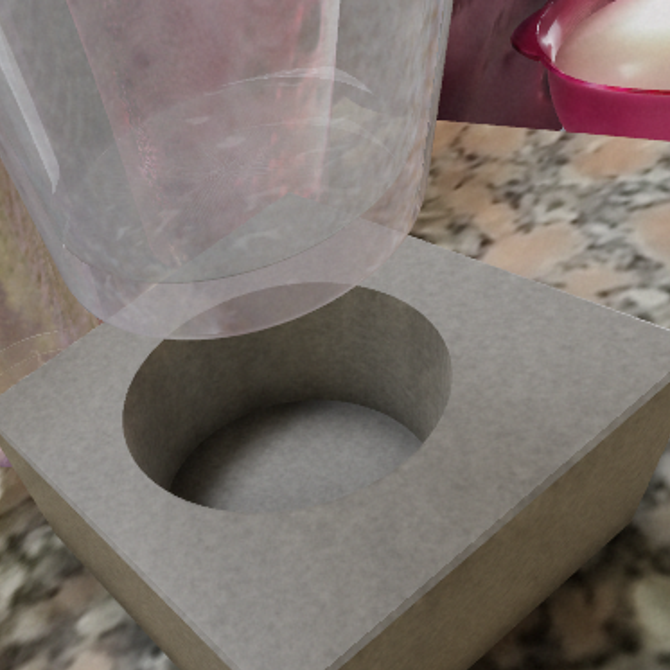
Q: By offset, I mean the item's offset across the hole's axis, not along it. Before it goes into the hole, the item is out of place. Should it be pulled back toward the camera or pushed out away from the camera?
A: Pulled back
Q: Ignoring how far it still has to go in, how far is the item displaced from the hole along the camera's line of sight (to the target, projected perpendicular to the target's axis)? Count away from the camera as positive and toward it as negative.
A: +1 mm
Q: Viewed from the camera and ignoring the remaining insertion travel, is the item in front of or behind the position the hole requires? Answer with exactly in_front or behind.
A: behind
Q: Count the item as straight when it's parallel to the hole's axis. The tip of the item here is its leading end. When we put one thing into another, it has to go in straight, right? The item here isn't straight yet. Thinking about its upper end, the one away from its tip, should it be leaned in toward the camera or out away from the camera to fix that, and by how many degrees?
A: Out away from the camera, 3 degrees.
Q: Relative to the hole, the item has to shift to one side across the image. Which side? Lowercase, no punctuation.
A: right
